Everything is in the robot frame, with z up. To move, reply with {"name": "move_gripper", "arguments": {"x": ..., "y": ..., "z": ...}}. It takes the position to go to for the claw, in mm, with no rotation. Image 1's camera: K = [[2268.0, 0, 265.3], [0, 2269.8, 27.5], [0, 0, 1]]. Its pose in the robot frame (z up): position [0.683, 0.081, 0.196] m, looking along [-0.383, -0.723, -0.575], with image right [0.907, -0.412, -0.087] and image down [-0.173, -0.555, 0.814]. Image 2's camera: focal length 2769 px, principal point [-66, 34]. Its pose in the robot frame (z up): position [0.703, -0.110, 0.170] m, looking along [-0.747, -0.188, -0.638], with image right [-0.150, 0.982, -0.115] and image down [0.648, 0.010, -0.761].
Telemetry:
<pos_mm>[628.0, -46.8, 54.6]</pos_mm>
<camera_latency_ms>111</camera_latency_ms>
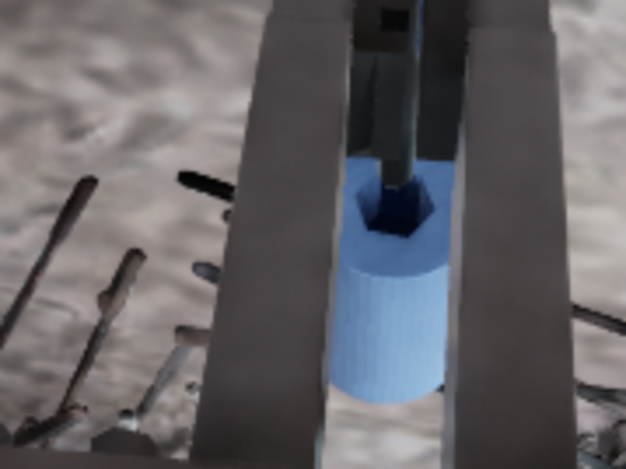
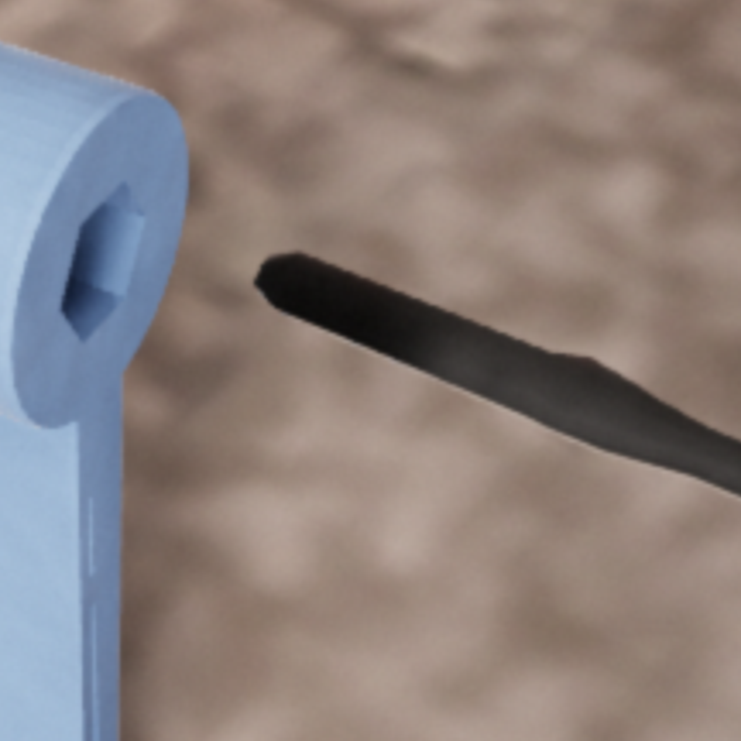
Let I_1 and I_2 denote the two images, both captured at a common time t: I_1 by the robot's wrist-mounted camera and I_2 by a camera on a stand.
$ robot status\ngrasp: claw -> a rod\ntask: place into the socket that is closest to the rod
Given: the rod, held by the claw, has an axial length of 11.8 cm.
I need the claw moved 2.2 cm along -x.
{"name": "move_gripper", "arguments": {"x": 606.0, "y": -46.8, "z": 54.6}}

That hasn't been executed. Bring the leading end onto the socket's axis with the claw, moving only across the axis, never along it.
{"name": "move_gripper", "arguments": {"x": 628.2, "y": -46.9, "z": 51.1}}
